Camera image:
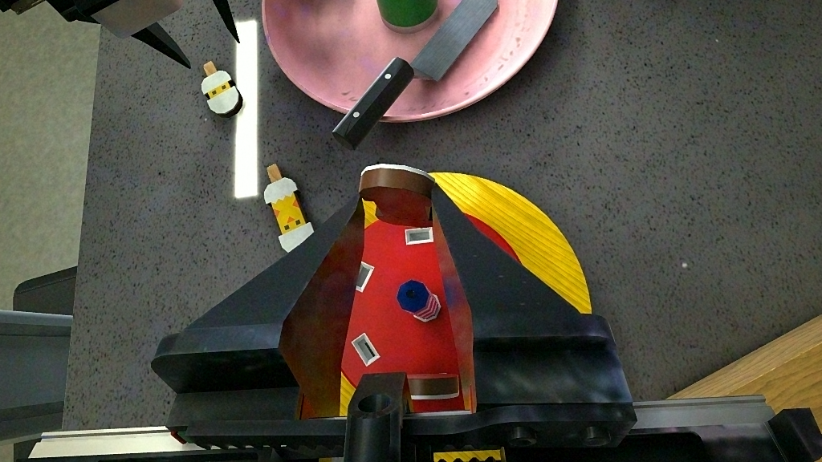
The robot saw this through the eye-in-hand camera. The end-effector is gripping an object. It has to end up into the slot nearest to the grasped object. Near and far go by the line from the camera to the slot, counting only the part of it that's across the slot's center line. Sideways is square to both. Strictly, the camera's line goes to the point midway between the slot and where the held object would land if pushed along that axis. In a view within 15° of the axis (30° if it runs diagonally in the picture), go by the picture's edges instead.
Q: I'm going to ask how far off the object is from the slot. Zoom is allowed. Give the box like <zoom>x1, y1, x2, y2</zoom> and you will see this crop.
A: <zoom>360, 170, 460, 270</zoom>
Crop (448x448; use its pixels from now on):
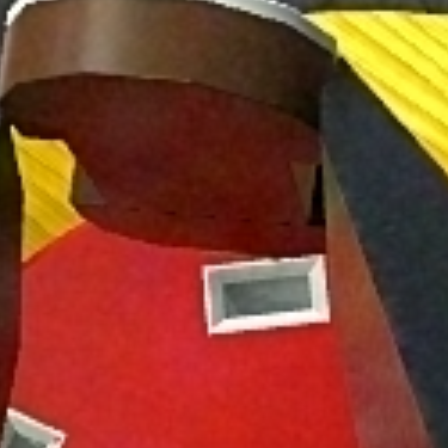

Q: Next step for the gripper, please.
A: Turn the object 12 degrees anticlockwise, as seen from its rear end. Then slide it straight in.

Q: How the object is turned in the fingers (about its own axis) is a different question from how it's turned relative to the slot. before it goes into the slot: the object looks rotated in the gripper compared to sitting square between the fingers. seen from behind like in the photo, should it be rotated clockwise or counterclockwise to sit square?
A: counterclockwise

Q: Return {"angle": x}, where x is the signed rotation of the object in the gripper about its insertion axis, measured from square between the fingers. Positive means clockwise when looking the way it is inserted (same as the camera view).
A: {"angle": 10}
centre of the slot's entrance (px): (265, 293)
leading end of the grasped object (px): (246, 251)
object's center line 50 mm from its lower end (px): (181, 109)
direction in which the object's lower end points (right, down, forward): [0.11, 0.22, 0.97]
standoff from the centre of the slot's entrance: 17.6 mm
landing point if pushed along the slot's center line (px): (264, 291)
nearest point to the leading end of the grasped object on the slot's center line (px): (247, 254)
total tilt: 2 degrees
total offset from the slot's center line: 0.4 mm
